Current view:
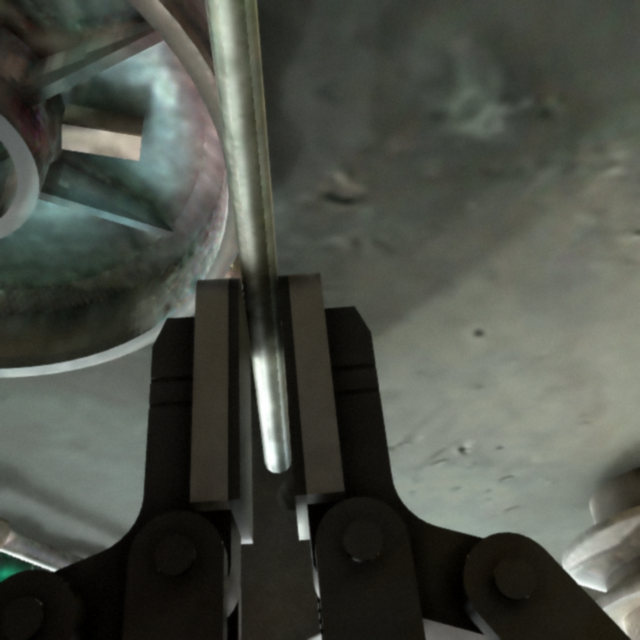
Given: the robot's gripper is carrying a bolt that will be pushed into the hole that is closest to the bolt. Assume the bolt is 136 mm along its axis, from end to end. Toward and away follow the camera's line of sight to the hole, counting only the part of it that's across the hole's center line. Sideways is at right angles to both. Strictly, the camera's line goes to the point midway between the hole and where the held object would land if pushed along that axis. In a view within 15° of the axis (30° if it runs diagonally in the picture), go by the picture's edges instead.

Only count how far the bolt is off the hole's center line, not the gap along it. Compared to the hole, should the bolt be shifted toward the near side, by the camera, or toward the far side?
Toward the far side, 1.5 mm.
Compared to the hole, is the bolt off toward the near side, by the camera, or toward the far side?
Toward the near side, 1.5 mm.
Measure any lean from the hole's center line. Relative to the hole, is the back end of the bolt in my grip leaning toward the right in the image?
Yes
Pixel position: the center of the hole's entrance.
[294, 493]
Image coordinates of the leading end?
[278, 461]
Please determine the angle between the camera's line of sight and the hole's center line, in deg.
28°
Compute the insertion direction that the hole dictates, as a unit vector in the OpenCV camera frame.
[0.16, 0.61, 0.78]
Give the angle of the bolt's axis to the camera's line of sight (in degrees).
29°
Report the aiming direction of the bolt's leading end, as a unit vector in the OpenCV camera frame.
[0.01, 0.64, 0.77]
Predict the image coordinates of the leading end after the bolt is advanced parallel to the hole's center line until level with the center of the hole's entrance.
[295, 499]
